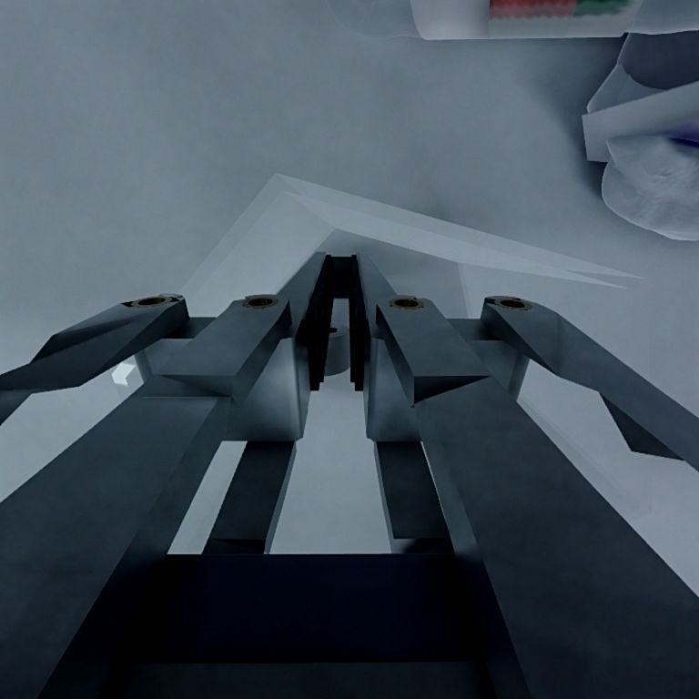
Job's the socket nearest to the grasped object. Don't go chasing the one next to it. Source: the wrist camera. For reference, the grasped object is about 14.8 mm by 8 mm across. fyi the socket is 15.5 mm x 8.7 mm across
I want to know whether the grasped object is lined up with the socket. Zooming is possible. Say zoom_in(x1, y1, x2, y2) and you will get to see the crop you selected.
zoom_in(280, 220, 410, 350)
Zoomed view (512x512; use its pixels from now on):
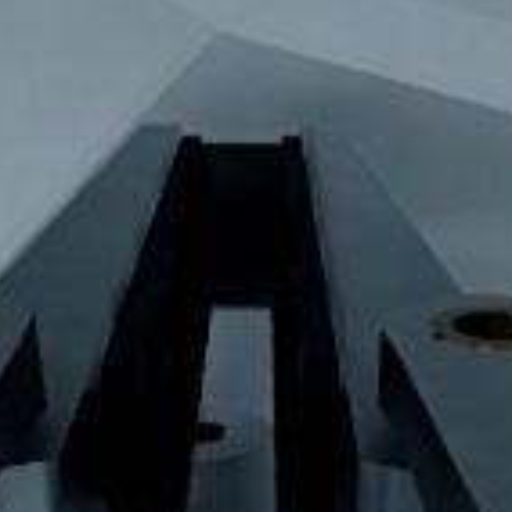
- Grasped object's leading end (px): x=242, y=311
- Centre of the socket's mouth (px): x=156, y=432
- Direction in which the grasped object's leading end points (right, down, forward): [0.00, 0.99, 0.14]
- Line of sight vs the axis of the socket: 75°
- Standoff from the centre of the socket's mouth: 12.6 mm
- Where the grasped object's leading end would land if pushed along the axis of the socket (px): x=244, y=414
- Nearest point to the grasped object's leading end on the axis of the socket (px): x=152, y=323
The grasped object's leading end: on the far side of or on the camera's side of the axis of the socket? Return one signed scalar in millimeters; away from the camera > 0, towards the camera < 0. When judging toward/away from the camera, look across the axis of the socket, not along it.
7.3
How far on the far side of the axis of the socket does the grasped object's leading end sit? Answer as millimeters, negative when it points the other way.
7.3
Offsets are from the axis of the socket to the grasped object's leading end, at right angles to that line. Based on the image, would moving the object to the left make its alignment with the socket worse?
No
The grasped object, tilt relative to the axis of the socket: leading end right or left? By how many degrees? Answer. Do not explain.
1° left
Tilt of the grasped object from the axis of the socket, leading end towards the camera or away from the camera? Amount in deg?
11° towards
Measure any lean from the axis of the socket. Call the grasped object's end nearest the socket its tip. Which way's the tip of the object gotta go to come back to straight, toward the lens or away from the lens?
Away
